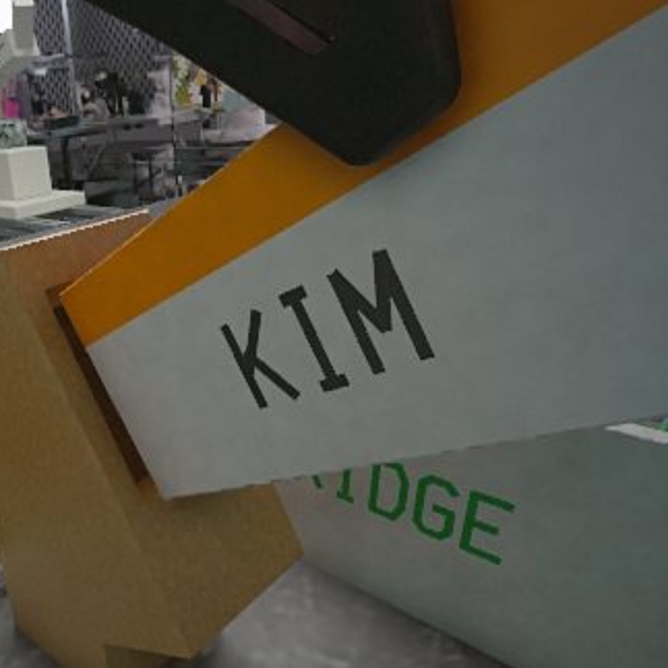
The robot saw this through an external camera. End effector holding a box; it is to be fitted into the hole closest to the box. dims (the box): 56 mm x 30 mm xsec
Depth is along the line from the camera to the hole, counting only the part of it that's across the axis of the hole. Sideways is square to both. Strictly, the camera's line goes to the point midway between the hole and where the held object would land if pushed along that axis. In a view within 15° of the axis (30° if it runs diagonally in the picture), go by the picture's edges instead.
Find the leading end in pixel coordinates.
(152, 377)
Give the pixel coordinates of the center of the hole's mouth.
(141, 376)
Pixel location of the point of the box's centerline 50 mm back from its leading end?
(303, 310)
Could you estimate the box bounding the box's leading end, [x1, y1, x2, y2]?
[56, 262, 234, 501]
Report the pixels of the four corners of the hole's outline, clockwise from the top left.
(42, 289), (138, 258), (227, 451), (145, 505)
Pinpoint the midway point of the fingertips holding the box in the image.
(452, 109)
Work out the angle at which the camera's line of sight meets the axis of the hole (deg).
38 deg
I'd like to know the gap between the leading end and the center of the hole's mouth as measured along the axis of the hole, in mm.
2 mm
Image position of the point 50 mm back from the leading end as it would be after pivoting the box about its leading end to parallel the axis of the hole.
(302, 312)
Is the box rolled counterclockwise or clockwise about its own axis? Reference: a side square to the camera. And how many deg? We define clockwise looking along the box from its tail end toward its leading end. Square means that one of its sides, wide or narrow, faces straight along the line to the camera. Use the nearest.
counterclockwise, 4 deg
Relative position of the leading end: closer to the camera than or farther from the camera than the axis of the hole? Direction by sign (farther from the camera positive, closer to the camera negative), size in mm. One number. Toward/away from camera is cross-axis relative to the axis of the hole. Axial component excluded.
+1
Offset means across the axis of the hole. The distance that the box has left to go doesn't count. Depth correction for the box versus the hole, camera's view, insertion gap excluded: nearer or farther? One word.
nearer
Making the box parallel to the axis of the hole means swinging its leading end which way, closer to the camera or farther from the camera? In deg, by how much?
farther, 1 deg
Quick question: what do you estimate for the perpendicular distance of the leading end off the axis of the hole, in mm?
2 mm
